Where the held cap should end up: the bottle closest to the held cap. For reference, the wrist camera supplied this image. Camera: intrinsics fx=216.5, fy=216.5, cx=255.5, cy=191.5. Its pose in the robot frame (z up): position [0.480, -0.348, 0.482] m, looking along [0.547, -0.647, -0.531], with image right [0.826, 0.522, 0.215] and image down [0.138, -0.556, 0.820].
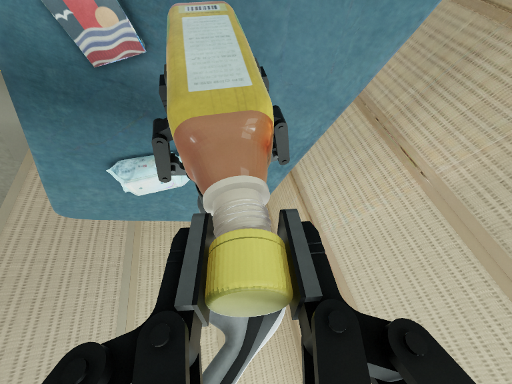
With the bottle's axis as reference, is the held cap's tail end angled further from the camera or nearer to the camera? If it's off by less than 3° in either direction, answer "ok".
Nearer
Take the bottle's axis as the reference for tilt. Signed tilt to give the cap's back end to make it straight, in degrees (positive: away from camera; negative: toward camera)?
+12°
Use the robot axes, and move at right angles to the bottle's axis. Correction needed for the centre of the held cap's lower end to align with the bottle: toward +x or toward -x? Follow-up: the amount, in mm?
+x, 3 mm
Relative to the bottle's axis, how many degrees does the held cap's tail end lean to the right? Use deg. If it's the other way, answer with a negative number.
-8
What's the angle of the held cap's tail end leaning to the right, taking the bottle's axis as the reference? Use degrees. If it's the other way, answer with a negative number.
-8
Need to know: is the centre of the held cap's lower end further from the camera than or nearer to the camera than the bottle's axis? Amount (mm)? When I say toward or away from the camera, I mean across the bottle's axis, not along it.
Nearer, 6 mm
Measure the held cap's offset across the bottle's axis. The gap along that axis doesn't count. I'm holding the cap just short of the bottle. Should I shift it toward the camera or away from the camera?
I should shift it away from the camera.
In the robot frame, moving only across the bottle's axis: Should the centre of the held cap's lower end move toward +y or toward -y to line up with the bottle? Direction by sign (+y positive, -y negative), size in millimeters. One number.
-5
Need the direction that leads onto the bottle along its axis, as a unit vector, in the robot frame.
[0.00, 0.00, -1.00]
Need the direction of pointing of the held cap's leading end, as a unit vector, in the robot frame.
[0.23, -0.10, -0.97]
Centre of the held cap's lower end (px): [247, 249]
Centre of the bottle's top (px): [244, 237]
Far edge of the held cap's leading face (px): [249, 266]
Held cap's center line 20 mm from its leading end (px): [249, 300]
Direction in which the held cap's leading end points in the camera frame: [-0.07, -0.71, 0.70]
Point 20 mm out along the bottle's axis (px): [253, 283]
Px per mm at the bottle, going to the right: 2.2
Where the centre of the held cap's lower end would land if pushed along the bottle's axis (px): [243, 232]
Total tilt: 15°
